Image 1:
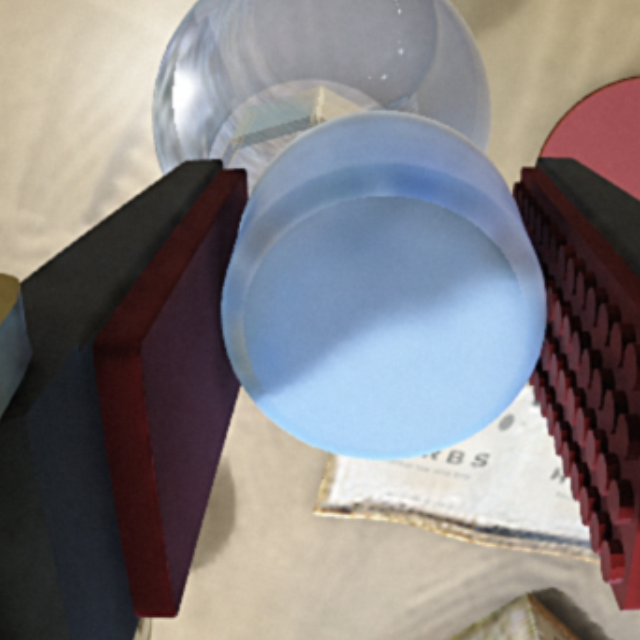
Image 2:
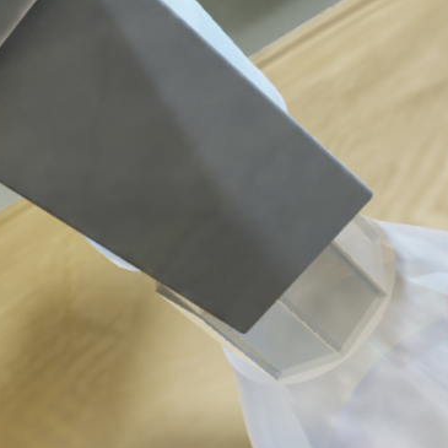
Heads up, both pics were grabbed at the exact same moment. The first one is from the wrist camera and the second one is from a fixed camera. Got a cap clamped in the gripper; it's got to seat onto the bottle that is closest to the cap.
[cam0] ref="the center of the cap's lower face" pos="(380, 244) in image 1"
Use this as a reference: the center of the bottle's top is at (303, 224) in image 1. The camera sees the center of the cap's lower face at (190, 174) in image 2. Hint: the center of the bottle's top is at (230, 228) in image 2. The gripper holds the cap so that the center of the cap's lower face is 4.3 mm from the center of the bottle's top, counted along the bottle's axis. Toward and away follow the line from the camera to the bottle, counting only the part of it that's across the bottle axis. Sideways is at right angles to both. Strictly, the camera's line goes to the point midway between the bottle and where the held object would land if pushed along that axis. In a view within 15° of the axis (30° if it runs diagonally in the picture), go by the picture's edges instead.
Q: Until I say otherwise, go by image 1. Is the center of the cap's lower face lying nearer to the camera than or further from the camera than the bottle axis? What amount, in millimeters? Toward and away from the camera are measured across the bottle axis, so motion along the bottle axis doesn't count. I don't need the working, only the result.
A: 0.6 mm further
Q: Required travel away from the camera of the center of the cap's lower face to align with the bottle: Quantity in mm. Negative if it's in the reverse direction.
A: -0.6
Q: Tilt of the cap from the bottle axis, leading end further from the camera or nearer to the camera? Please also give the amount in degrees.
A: 1° nearer
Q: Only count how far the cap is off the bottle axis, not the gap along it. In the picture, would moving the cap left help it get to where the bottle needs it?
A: Yes
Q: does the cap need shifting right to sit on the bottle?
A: no
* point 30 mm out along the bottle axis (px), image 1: (286, 333)
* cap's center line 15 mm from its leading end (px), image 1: (383, 298)
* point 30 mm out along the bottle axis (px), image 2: (83, 92)
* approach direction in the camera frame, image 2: [0.65, 0.48, 0.59]
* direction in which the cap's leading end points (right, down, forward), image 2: [0.63, 0.49, 0.60]
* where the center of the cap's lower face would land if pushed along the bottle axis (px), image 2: (208, 191)
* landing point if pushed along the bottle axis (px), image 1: (379, 232)
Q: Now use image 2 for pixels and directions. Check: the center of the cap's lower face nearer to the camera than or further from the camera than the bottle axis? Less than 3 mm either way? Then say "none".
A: further
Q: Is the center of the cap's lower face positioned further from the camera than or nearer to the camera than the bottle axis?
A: further
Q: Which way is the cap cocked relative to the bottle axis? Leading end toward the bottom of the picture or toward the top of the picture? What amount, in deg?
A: 1° down
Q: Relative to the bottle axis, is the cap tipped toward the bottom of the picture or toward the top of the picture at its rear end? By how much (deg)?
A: 1° up
